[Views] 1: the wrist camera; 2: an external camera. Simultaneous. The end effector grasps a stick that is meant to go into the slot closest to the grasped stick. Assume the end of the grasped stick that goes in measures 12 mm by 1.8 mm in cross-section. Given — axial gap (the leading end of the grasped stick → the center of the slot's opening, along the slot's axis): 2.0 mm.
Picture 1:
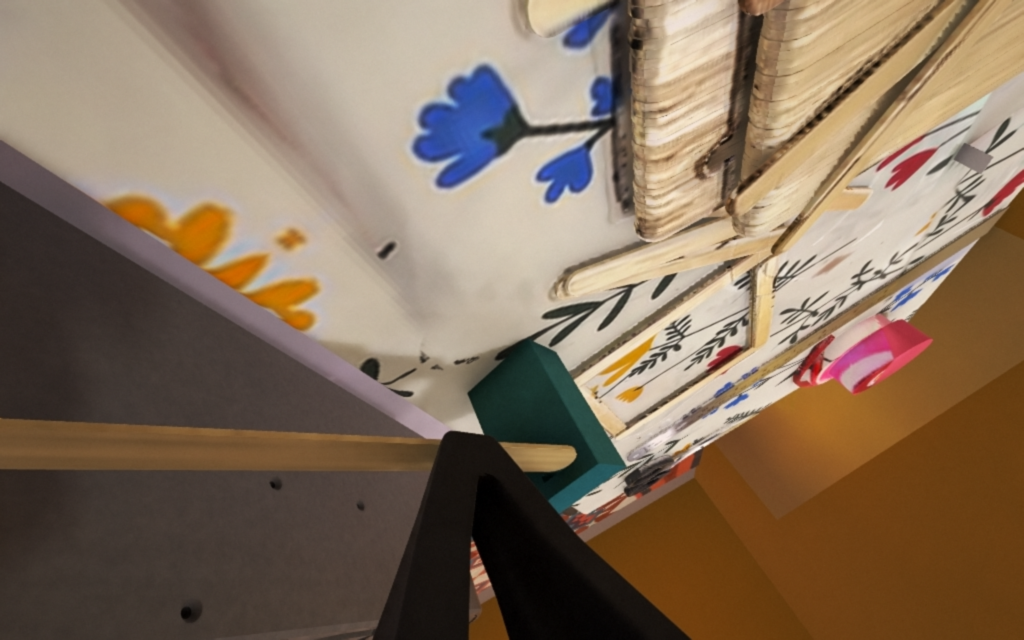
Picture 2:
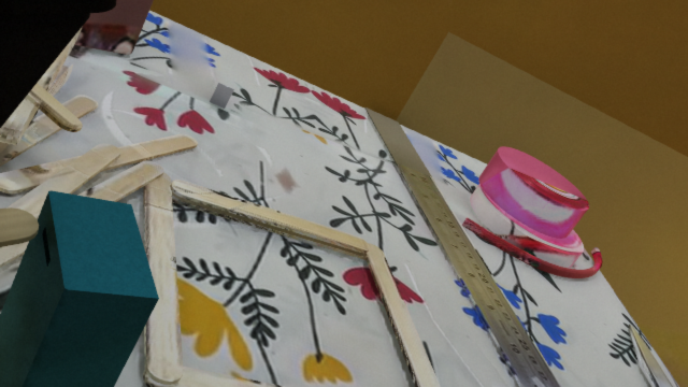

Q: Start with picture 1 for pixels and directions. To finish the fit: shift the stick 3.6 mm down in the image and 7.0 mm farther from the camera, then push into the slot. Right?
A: Not yet. Swing the stick's back end 3° up in the image and 20° closer to the camera, pivoting on its leading end. Then make that move, and guide it straight in.

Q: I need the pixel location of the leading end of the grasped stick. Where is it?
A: (572, 459)

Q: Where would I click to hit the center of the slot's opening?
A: (556, 469)

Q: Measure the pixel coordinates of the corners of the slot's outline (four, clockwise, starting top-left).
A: (541, 476), (568, 455), (572, 462), (544, 483)

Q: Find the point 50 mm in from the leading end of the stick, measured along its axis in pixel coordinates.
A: (425, 455)

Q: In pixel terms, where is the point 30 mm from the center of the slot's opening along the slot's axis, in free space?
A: (499, 465)

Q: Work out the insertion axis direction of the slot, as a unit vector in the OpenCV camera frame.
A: [0.61, 0.31, 0.73]

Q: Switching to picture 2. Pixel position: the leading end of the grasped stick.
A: (36, 221)

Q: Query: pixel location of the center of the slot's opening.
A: (46, 246)

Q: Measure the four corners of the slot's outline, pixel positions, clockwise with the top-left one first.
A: (45, 225), (50, 259), (47, 267), (42, 233)

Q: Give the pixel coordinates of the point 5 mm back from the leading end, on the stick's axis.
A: (15, 224)

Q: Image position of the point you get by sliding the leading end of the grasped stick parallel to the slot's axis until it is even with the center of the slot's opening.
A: (44, 222)

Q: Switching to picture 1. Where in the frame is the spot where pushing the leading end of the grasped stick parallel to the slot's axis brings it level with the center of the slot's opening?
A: (575, 459)
